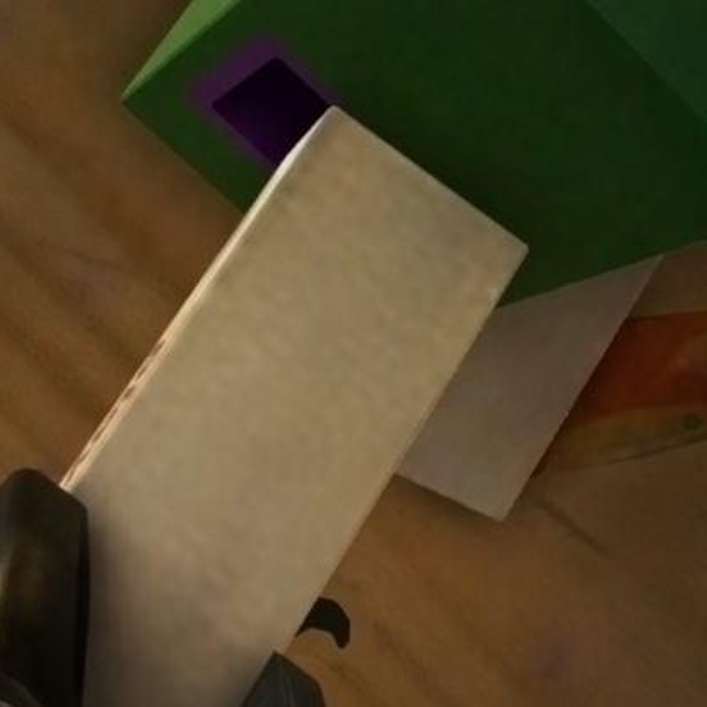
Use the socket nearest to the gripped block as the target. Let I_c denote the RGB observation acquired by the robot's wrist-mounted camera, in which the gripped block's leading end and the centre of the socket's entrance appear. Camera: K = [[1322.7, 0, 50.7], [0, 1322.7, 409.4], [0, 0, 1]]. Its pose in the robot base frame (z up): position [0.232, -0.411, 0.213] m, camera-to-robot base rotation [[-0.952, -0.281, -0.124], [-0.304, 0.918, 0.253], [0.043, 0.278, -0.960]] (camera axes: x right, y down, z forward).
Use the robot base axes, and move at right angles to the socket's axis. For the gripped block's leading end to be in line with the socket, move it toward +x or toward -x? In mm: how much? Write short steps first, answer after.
Move to the right ≈ -10.3 mm, along [-0.94, 0.21, 0.28]
Move away from the viewer ≈ 13.1 mm, along [-0.11, 0.60, -0.80]
x: -10.3 × -0.94 + 13.1 × -0.11 = 8.2 mm
Answer: 8.2 mm +x
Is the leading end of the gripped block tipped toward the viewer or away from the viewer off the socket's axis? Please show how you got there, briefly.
If it were straight, the gripped block would be seen about 53° from end-on
It's seen about 59° from end-on
Its tail end leans 59 - 53 = 6° away from the viewer, so its leading end points toward the viewer
Answer: toward
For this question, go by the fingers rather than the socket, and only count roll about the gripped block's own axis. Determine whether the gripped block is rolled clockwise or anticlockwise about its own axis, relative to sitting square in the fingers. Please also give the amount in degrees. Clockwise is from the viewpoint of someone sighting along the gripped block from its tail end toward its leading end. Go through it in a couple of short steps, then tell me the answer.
Across its leading end, its midline runs from (309,129) to (499,267)
Square in the fingers, that would run from (320,120) to (486,272)
So it's rolled about 11° anticlockwise
Answer: 11° anticlockwise
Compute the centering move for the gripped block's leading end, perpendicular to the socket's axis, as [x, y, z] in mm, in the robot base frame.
[8.2, 5.7, -13.3]
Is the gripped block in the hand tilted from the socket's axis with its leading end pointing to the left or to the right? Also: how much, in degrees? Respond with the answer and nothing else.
1° right
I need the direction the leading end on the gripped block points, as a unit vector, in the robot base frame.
[-0.34, -0.82, -0.45]
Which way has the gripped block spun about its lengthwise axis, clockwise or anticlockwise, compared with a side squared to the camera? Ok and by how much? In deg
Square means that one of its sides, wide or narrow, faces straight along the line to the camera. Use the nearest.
10° clockwise
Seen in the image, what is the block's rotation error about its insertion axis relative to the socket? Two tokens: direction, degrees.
anticlockwise 12
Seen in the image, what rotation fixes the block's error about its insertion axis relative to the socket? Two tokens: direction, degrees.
clockwise 12
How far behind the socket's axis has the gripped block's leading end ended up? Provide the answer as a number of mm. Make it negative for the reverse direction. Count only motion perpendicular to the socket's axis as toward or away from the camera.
-13.1
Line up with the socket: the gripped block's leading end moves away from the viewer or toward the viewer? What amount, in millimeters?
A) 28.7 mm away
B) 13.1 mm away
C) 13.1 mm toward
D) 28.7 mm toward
B
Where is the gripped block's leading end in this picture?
(404,198)
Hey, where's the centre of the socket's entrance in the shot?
(322,156)
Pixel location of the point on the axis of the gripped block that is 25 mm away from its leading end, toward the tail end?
(286,380)
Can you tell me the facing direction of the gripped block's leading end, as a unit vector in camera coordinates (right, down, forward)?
[0.56, -0.79, 0.27]
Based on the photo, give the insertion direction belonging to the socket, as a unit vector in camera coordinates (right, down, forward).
[0.53, -0.77, 0.36]
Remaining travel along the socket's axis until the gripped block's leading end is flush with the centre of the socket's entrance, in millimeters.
8.8 mm
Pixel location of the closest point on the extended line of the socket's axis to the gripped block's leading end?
(287,209)
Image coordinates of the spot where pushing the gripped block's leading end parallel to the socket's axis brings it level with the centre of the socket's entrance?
(439,140)
